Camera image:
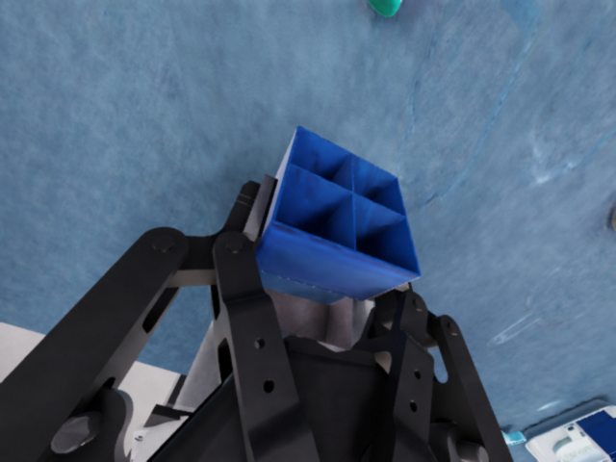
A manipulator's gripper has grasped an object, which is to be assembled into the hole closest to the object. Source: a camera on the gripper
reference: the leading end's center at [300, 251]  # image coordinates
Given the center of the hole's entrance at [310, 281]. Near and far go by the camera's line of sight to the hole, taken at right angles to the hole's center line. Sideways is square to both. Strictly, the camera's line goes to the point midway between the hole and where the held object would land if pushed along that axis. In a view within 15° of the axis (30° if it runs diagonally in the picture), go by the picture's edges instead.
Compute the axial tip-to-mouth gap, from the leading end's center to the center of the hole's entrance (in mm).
3.3
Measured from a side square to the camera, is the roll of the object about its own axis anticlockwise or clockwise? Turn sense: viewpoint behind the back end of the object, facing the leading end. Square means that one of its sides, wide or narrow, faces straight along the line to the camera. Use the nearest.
Anticlockwise
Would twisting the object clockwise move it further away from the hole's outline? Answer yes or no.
No
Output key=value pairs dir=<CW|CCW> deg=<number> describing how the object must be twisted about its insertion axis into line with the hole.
dir=CW deg=4.2
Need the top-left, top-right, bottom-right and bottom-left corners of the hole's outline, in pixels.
[276, 224], [354, 257], [351, 350], [243, 318]
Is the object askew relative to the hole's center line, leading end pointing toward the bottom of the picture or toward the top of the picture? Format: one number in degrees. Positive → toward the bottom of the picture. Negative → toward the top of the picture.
-0.9
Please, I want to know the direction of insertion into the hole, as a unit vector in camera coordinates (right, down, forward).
[-0.41, 0.52, 0.74]
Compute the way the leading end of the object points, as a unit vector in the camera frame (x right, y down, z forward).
[-0.43, 0.52, 0.74]
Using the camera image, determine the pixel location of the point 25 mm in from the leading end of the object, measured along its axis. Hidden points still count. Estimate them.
[317, 232]
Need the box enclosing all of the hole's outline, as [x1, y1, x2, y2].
[243, 224, 354, 350]
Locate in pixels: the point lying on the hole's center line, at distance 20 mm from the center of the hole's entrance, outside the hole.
[325, 269]
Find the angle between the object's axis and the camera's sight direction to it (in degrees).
36.3
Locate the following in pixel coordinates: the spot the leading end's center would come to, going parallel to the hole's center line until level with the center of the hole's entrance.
[298, 253]
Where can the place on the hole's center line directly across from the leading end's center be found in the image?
[312, 279]
